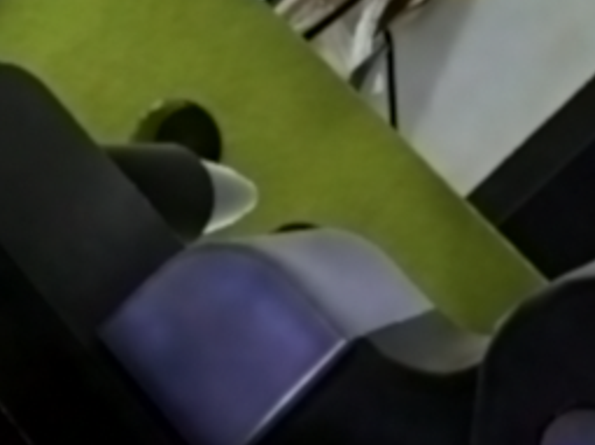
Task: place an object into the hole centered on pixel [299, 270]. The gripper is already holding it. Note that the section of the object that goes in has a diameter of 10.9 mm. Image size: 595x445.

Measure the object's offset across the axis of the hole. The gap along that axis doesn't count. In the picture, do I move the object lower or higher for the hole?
Move it lower in the picture.
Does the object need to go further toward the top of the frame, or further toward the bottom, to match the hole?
Further toward the bottom
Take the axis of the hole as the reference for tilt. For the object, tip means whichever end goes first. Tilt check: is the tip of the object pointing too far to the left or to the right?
right
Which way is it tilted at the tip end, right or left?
right
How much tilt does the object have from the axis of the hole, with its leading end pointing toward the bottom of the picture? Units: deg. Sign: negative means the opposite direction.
0
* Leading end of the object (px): [244, 195]
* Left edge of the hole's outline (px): [250, 270]
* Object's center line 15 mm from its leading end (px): [182, 198]
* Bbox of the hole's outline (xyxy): [251, 222, 347, 319]
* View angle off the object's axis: 26°
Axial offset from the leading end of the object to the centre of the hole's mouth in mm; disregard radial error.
Hard to tell from nearly end-on: probably 9 to 25 mm. A side view would settle it.
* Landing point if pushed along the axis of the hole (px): [257, 192]
